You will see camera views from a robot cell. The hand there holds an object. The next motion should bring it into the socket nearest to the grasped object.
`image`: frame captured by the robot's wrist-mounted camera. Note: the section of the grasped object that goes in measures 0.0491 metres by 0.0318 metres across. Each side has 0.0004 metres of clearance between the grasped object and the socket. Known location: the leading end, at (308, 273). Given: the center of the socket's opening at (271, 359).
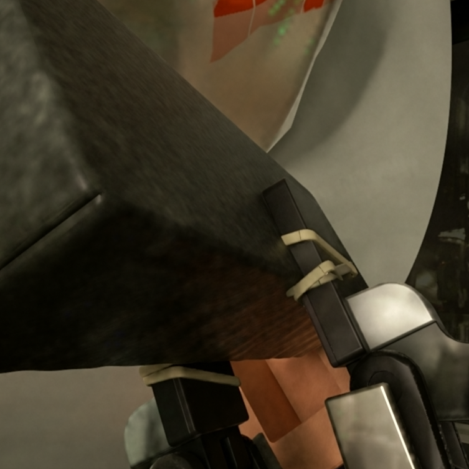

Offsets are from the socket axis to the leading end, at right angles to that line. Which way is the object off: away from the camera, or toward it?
toward
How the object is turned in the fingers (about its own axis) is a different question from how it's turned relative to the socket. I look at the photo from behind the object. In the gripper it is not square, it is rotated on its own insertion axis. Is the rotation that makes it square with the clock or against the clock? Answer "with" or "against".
with
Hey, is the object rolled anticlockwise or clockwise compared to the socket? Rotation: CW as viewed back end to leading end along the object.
Clockwise
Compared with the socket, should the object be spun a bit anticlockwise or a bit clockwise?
anticlockwise
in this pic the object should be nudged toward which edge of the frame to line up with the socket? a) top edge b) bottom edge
b
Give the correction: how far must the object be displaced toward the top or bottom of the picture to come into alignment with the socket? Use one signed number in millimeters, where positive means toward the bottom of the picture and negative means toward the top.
+33.1 mm
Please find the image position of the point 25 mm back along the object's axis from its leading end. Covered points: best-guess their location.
(280, 261)
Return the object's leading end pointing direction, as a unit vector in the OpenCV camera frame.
[0.36, 0.22, 0.91]
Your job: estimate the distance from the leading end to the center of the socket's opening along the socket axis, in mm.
16.6
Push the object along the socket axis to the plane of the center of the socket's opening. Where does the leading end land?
(322, 281)
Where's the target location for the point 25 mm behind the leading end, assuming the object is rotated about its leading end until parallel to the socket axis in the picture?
(281, 257)
